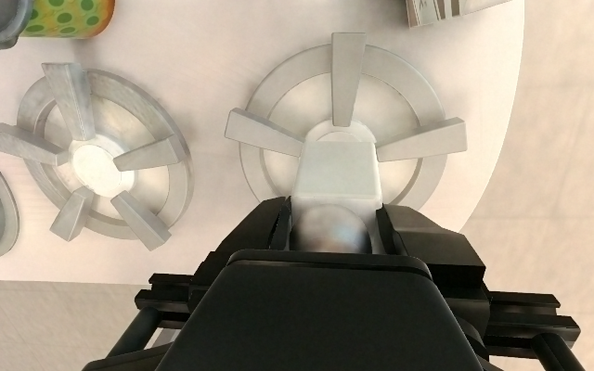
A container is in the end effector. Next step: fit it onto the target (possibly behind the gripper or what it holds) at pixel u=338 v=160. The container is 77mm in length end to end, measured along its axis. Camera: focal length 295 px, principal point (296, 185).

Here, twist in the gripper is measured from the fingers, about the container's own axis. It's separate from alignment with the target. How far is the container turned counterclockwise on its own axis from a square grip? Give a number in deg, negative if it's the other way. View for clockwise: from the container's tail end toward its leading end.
-2
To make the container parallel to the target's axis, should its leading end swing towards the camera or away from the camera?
Towards
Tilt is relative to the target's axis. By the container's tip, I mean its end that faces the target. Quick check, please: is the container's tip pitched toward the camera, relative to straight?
No
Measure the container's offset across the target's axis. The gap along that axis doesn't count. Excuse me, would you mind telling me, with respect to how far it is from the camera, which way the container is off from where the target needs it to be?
Too near the camera
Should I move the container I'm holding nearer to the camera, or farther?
I should move it farther.
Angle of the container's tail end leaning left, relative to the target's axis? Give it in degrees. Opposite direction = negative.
0
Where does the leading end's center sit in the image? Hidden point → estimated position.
(337, 174)
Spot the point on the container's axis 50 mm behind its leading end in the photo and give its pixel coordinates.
(334, 225)
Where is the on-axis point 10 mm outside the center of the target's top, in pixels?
(338, 166)
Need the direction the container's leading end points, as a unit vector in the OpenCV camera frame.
[0.14, -0.40, 0.91]
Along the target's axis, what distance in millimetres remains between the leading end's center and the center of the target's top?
34 mm
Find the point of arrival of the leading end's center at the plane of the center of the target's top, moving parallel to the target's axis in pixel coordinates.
(338, 152)
